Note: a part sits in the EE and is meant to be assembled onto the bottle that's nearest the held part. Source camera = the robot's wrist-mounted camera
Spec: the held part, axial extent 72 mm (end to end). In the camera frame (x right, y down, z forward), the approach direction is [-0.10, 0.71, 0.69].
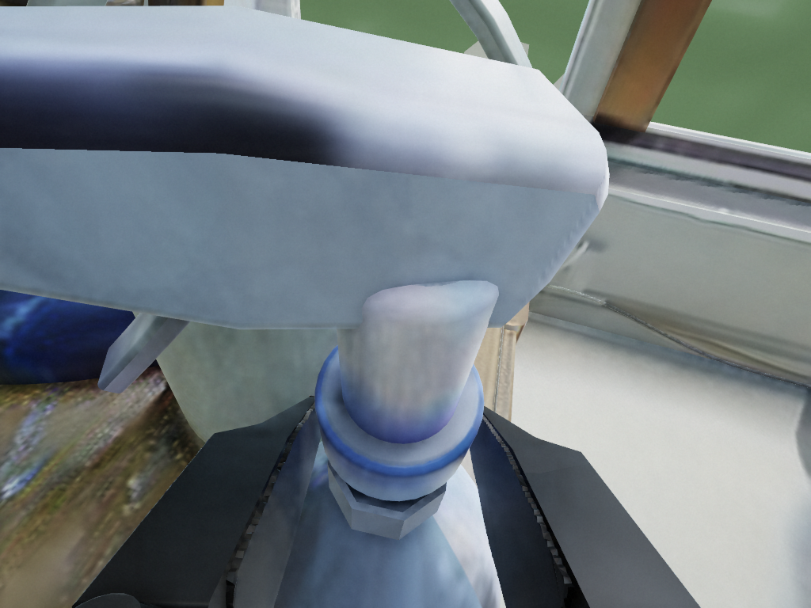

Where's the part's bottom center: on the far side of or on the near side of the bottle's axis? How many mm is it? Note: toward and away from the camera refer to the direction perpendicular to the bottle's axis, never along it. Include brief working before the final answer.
Bottom at (396, 421), bottle at (391, 454)
Gap along the axis ≈ 4.0 mm
Pushed straight on, it lands at (394, 430)
Its miss has a component of 23.6 px to the far side
Scale that way ≈ 4.25 px/mm
Offset = 23.6 / 4.25 = 5.6 mm
Answer: far side, 5.6 mm

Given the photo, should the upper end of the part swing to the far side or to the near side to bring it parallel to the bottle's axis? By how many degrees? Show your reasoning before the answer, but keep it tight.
Bottom at (396, 421)
50 mm back along its center line: (419, 253)
If it were straight, that would be at (428, 229)
The difference has a component of 23.8 px to the near side
At about 4.48 px/mm, that's 23.8 / 4.48 = 5.3 mm
Its upper end leans asin(5.3 / 50) = 6° that way, so its bottom points to the far side
Answer: far side, 6 deg

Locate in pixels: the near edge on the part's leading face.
(382, 500)

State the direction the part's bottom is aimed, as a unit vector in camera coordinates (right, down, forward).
[-0.08, 0.64, 0.76]

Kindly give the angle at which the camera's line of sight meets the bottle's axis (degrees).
26 deg
